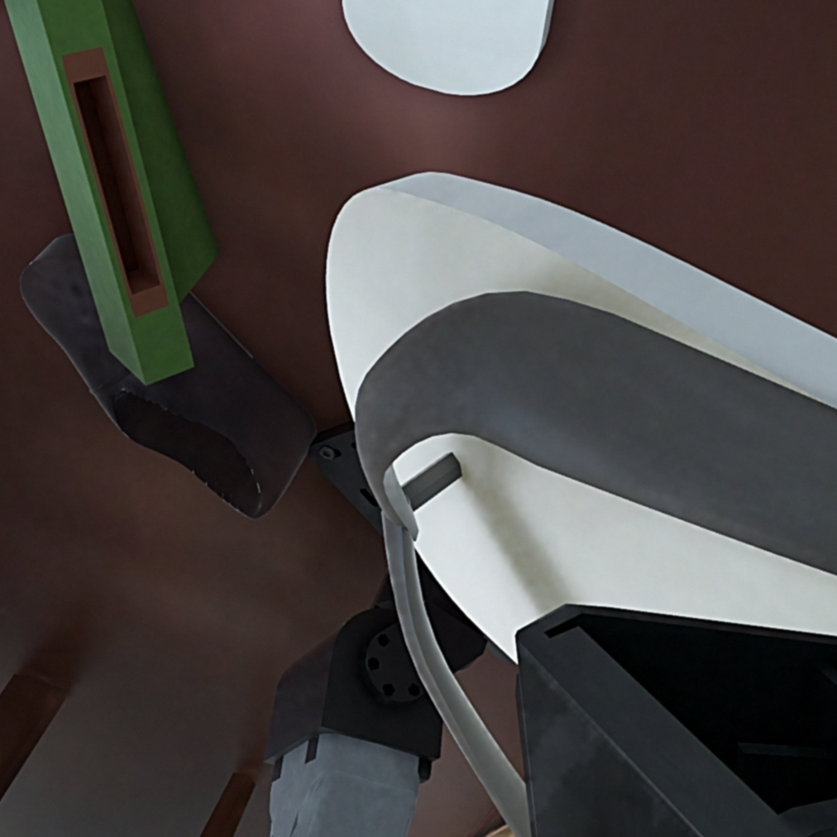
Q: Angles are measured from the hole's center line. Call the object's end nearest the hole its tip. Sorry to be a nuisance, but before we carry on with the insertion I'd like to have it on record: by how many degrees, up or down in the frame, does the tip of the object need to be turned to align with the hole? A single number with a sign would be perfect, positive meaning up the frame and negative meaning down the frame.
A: +5.7°
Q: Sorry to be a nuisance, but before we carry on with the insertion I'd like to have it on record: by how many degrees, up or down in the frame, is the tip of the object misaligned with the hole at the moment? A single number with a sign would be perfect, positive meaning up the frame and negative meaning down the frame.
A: -5.7°
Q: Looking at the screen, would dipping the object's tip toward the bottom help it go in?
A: No
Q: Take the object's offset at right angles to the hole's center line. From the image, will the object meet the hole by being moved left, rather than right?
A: No
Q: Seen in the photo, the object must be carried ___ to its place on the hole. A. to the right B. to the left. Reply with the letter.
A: A
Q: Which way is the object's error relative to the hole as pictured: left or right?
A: Left
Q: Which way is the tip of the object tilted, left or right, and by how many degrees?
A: Right, 5.0 degrees
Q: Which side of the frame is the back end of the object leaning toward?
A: Left
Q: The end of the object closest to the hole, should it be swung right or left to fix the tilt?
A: It should be swung left.
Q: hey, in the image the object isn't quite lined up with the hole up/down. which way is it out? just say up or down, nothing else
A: up
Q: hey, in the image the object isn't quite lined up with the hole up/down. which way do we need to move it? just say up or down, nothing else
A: down
